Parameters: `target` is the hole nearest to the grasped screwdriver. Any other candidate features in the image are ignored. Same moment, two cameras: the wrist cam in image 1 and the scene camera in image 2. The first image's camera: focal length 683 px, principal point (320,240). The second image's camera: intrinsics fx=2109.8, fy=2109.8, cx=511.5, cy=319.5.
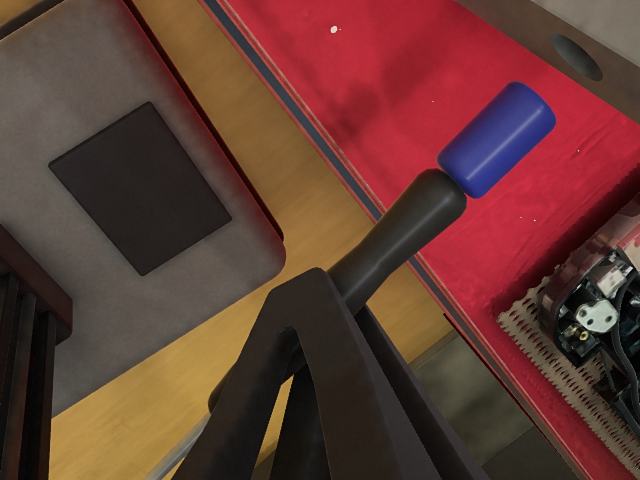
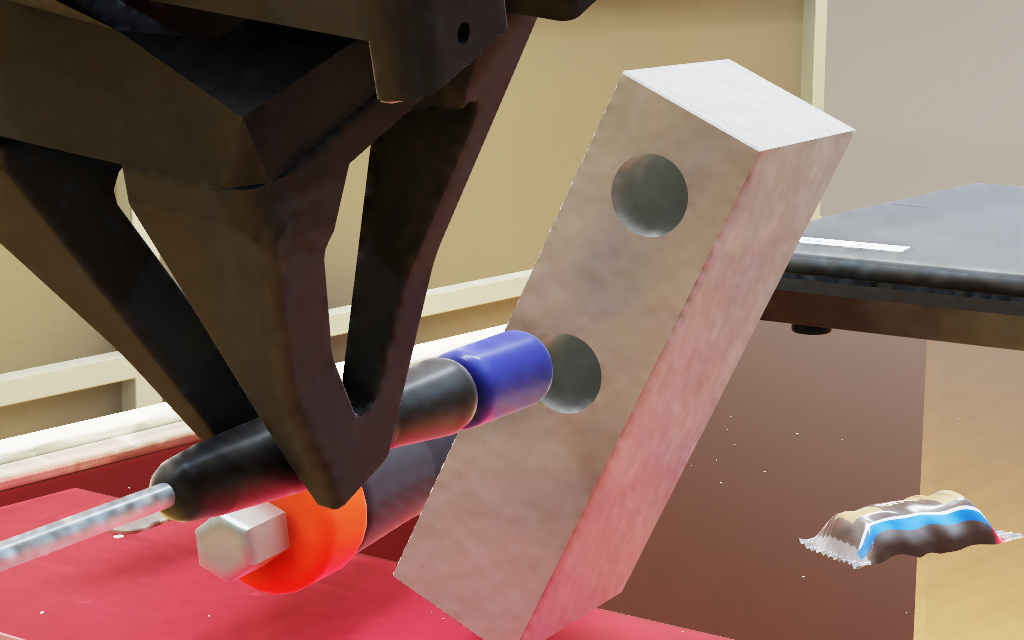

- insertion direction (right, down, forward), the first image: [0.68, -0.72, -0.14]
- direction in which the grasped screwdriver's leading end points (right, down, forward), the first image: [0.69, -0.71, -0.14]
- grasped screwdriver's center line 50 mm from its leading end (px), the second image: (366,423)
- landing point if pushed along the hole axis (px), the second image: (555,355)
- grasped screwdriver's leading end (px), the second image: (522,367)
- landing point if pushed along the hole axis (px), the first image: (580,54)
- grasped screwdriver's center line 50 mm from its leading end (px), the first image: (367,267)
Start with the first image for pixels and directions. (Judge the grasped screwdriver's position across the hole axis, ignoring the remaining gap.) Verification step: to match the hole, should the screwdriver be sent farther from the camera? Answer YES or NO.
YES
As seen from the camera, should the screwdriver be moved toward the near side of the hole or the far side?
far
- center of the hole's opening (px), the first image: (576,57)
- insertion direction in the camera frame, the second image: [0.46, -0.15, 0.87]
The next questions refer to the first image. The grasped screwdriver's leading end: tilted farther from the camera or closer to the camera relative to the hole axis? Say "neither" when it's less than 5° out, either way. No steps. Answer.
neither
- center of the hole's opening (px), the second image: (564,373)
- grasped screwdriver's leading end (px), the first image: (536,99)
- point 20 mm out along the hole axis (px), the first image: (507,127)
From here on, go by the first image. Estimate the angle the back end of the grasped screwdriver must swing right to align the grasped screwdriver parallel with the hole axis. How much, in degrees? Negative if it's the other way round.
1
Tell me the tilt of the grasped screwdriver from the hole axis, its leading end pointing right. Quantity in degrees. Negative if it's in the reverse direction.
1
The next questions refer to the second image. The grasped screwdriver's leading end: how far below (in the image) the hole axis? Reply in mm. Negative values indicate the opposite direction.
-3.7
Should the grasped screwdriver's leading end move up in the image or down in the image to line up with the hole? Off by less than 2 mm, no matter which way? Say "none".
down
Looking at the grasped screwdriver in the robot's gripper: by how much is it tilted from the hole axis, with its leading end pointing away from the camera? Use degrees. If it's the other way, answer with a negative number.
-1
